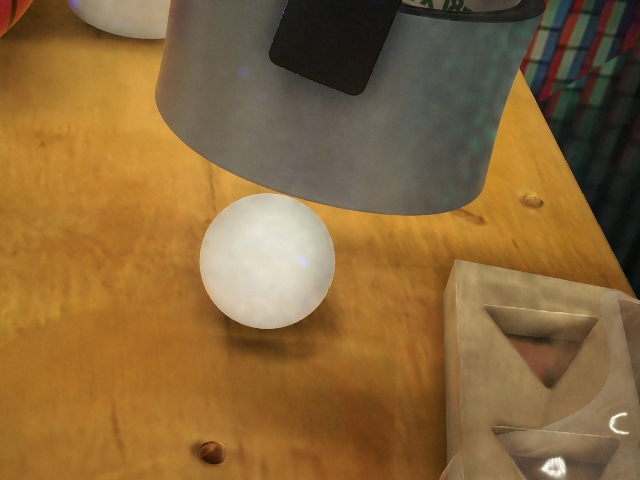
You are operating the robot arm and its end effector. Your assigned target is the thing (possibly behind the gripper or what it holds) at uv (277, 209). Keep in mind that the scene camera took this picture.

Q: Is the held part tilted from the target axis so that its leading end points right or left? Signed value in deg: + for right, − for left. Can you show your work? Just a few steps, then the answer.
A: Leading end at (322, 130)
10 mm back along its center line: (331, 95)
If it were straight, that would be at (329, 98)
The difference has a component of 2.0 px right
At about 3.87 px/mm, that's 2.0 / 3.87 = 0.5 mm
Its top leans asin(0.5 / 10) = 3° that way, so its leading end points left
So: -3
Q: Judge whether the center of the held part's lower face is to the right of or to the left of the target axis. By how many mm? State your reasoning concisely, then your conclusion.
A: Leading end at (322, 130), target at (277, 209)
Gap along the axis ≈ 32.1 mm
Pushed straight on, it lands at (301, 224)
Its miss has a component of 26.6 px right
Scale that way ≈ 3.54 px/mm
Offset = 26.6 / 3.54 = 7.5 mm
So: 7.5 mm right
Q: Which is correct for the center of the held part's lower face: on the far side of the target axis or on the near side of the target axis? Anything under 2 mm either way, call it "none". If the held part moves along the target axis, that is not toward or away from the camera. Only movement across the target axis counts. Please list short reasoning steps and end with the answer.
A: Leading end at (322, 130), target at (277, 209)
Gap along the axis ≈ 32.1 mm
Pushed straight on, it lands at (301, 224)
Its miss has a component of 9.3 px to the near side
Scale that way ≈ 2.17 px/mm
Offset = 9.3 / 2.17 = 4.3 mm
So: near side
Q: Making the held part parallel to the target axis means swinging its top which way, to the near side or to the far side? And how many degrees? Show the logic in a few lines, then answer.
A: If it were straight, the held part would be seen about 57° from end-on
It's seen about 69° from end-on
Its top leans 69 - 57 = 12° to the far side, so its leading end points to the near side
So: 12° to the near side
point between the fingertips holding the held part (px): (322, 67)
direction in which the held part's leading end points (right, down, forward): [-0.25, 0.86, 0.44]
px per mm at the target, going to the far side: 2.1
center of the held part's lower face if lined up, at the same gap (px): (296, 115)
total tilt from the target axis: 12°
